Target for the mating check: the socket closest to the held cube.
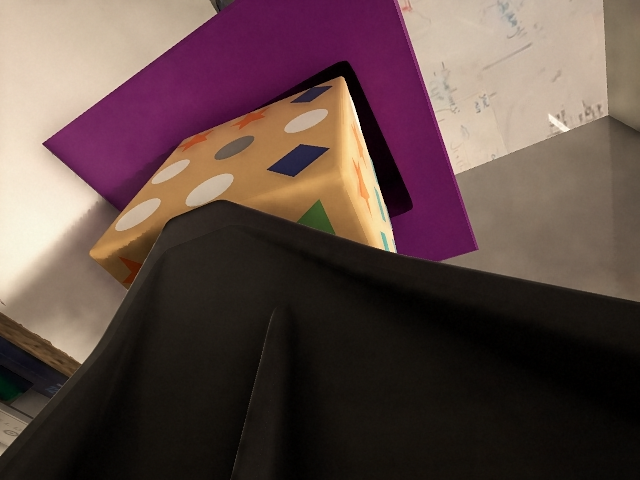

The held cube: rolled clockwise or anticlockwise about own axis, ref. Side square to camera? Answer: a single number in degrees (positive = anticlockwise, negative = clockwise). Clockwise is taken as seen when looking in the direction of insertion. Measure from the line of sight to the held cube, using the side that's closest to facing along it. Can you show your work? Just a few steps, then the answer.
Across its leading end, its midline runs from [227, 204] to [369, 157]
Square to the camera, that would run from [215, 167] to [369, 197]
So it's rolled about 33° anticlockwise
=> 33
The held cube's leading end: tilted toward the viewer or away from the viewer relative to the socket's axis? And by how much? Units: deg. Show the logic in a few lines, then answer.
If it were straight, the held cube would be seen about 33° from end-on
It's seen about 31° from end-on
Its rear end leans 33 - 31 = 2° toward the viewer, so its leading end points away from the viewer
=> 2° away
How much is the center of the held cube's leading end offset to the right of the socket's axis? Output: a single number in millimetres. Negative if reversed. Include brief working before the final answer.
Leading end at [294, 182], socket at [308, 179]
Gap along the axis ≈ 2.7 mm
Pushed straight in, it lands at [295, 178]
Its miss has a component of 13.8 px to the left
Scale that way ≈ 2.7 px/mm
Offset = 13.8 / 2.7 = 5.1 mm
=> -5.1
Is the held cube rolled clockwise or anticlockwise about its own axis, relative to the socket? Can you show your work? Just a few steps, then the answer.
Across its leading end, its midline runs from [227, 204] to [369, 157]
Matched to the socket, that would run from [232, 211] to [366, 148]
So it's rolled about 7° clockwise
=> clockwise
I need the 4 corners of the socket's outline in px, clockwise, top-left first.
[190, 145], [347, 55], [415, 209], [284, 256]
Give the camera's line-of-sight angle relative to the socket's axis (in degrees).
32
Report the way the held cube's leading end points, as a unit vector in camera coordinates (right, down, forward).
[0.03, -0.65, 0.76]
